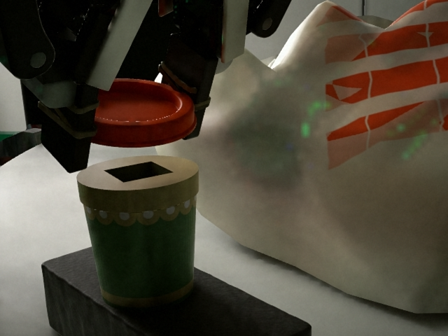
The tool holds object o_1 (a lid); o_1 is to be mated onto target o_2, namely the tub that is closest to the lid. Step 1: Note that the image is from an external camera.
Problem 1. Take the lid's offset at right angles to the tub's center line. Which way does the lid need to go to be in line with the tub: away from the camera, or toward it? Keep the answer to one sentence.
It needs to go toward the camera.
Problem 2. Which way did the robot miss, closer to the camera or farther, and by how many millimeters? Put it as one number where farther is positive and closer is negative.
+4 mm
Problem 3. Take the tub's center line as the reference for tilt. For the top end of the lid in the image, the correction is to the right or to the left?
left
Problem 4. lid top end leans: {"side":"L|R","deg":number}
{"side":"R","deg":6}
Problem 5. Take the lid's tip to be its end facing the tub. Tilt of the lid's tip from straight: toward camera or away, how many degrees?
Away, 11°
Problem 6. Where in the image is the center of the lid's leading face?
(128, 118)
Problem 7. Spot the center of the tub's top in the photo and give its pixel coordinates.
(138, 170)
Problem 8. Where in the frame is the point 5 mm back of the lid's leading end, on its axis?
(128, 106)
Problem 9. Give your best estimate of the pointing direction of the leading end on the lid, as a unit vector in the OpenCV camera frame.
[-0.08, 0.89, 0.45]
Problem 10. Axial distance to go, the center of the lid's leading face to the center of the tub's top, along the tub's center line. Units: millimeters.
20 mm
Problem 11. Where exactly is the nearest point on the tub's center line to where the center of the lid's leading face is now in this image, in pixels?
(133, 120)
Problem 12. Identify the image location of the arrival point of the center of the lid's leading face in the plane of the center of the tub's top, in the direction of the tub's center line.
(132, 168)
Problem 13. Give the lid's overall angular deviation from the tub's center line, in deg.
13°
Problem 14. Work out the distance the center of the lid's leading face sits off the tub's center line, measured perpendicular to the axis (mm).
4 mm
